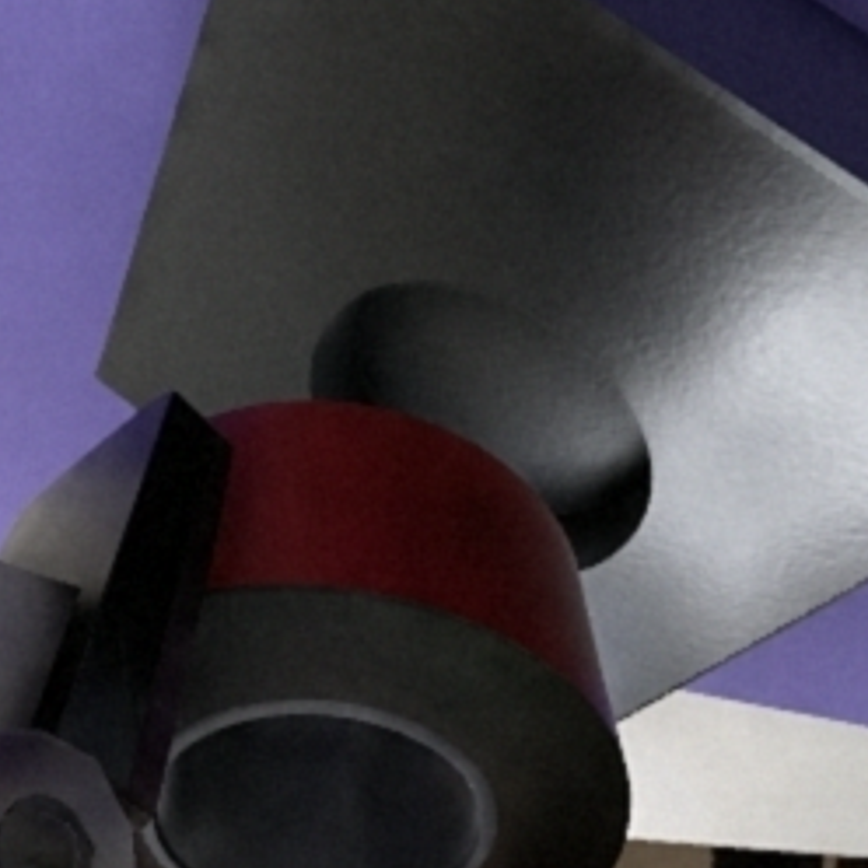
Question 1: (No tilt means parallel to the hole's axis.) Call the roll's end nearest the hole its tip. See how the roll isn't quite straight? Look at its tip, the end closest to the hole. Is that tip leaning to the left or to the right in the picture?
Left
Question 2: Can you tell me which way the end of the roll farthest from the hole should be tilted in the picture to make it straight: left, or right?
Left
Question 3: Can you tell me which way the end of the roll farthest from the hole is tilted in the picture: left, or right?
Right
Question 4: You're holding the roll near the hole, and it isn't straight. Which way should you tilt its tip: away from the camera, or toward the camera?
toward
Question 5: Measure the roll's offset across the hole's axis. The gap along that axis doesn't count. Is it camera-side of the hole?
Yes.
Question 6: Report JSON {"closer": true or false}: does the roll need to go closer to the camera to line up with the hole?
{"closer": false}
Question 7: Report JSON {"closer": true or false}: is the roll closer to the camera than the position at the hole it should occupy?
{"closer": true}
